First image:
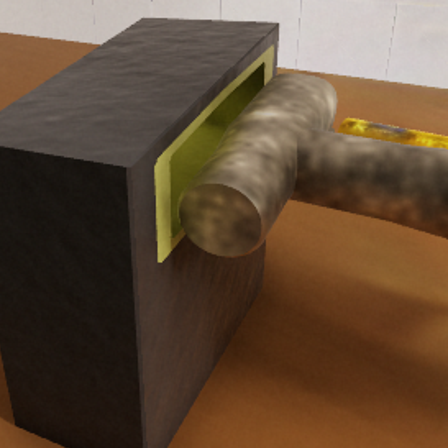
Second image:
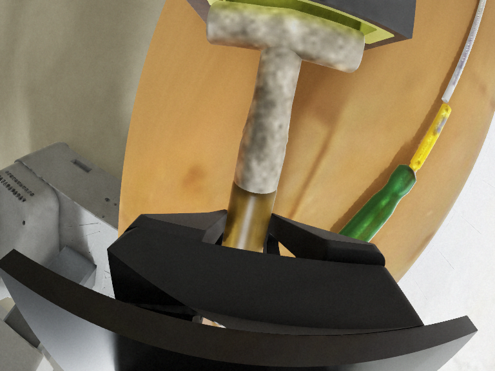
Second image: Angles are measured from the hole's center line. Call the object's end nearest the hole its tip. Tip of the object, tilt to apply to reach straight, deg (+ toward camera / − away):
-4°
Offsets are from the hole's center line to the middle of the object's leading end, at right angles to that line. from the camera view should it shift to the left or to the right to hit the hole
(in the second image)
to the right
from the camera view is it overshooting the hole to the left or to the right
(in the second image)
to the left
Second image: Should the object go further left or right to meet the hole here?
right
